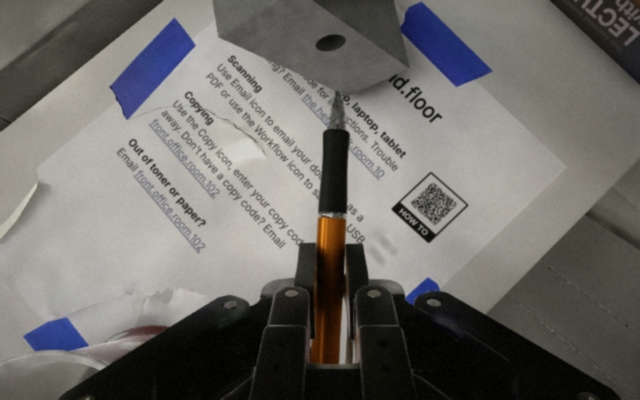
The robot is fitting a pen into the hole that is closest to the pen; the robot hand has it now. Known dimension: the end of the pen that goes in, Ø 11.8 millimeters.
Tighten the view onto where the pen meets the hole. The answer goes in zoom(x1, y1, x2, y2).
zoom(190, 0, 440, 250)
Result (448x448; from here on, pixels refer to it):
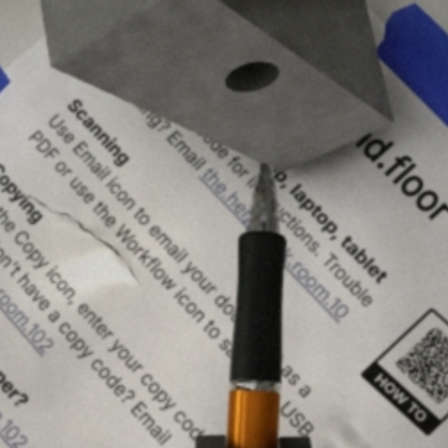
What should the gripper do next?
Tilt the pen's rear end 14° right and 3° towards the camera, pivoting on its leading end. Shift the pen 1 mm right and 9 mm away from the camera. Then guide it straight in.
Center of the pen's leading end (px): [266, 164]
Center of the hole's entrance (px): [252, 77]
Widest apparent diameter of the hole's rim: 55 px
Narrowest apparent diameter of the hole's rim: 28 px
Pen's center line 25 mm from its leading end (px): [261, 265]
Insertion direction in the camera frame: [-0.18, -0.96, 0.19]
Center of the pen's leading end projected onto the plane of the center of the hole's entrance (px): [244, 61]
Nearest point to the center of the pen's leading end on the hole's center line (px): [272, 177]
